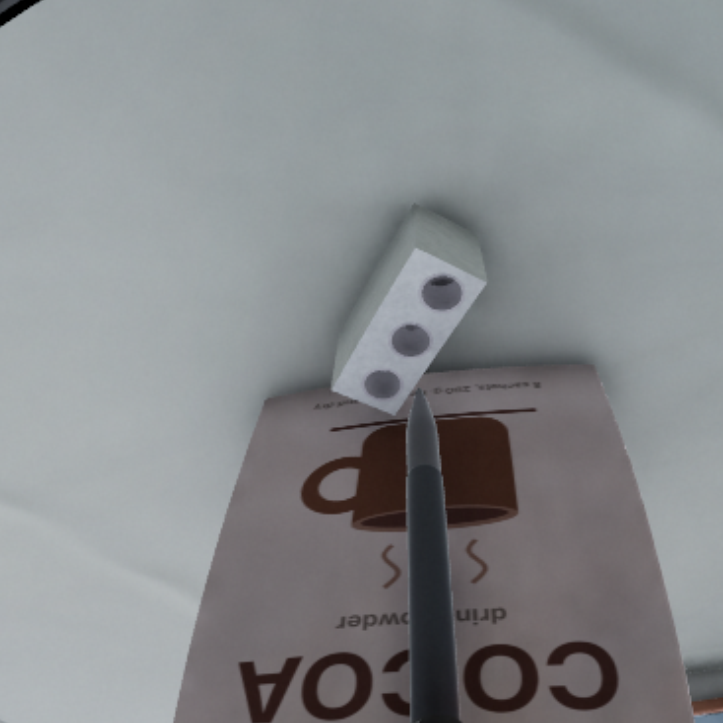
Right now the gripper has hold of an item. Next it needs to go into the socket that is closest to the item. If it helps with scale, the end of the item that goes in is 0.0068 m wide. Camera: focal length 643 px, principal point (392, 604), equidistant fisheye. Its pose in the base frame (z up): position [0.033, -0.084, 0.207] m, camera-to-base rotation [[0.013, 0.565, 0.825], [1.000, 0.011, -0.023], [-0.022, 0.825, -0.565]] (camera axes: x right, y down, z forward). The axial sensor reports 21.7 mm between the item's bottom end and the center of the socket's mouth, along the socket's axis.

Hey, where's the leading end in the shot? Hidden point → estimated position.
(419, 388)
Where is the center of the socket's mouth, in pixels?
(410, 341)
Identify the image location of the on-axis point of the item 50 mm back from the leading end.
(424, 501)
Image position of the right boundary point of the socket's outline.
(429, 341)
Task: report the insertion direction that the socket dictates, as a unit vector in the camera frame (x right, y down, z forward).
[0.02, -0.83, 0.56]
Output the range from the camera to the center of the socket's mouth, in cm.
20.5 cm
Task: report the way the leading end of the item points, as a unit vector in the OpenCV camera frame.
[0.01, -0.77, 0.64]
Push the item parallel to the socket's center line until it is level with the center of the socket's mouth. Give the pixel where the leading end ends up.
(418, 348)
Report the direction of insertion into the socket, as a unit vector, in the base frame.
[0.00, 0.00, -1.00]
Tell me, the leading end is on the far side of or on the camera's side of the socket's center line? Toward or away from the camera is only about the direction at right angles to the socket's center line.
far side
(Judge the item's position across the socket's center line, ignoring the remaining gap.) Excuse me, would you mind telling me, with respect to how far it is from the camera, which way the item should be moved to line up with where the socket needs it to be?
Nearer the camera
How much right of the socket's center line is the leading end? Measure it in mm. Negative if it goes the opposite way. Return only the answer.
+2.5
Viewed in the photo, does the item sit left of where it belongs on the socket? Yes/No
No
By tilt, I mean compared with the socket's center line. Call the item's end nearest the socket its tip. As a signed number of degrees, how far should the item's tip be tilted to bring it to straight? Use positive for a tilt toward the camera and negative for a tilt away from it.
+5°
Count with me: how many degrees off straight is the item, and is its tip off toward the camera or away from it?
5 degrees, away from the camera.
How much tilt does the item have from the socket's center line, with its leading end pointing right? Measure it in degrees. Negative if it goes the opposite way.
-1
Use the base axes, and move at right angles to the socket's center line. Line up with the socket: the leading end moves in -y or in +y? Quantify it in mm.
-y, 2.5 mm
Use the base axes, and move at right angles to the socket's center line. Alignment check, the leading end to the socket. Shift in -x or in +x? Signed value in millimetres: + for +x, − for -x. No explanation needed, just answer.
-2.8
